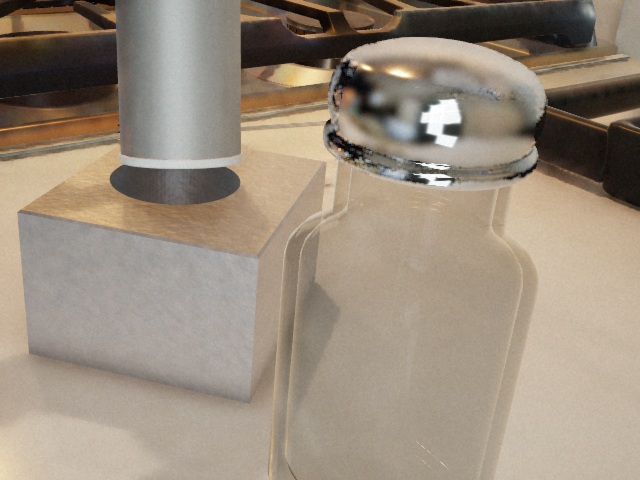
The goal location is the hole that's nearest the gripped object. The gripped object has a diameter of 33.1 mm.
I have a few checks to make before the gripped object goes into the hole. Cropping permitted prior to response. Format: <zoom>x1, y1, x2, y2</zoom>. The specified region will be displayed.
<zoom>30, 0, 340, 310</zoom>
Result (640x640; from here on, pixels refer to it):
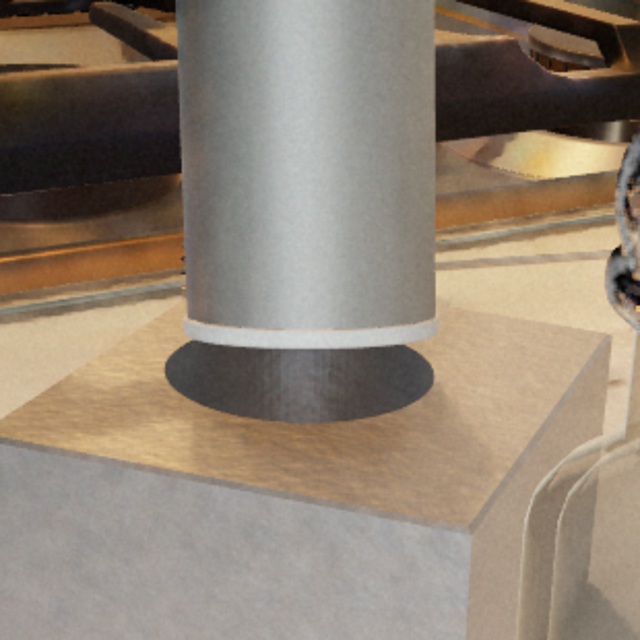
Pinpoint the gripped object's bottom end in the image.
[313, 333]
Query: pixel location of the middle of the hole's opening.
[301, 369]
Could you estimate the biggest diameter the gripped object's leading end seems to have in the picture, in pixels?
255
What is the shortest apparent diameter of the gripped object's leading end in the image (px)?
31
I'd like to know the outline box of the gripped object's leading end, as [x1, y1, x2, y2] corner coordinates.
[184, 318, 439, 349]
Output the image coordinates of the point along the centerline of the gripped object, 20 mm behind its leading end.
[309, 178]
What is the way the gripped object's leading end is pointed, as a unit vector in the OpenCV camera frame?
[-0.02, 0.98, 0.22]
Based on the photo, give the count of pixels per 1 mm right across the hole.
7.5
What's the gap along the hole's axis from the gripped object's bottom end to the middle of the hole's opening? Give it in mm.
6.3 mm
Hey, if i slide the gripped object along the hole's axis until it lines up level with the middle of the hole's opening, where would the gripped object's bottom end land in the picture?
[312, 377]
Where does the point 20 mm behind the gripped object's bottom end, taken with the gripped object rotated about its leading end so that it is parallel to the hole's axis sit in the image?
[315, 184]
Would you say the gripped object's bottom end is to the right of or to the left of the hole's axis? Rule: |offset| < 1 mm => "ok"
right
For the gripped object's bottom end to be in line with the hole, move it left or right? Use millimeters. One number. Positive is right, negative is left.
-1.5
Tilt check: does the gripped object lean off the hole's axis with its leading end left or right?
right
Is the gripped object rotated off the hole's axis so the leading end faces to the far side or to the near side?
near side
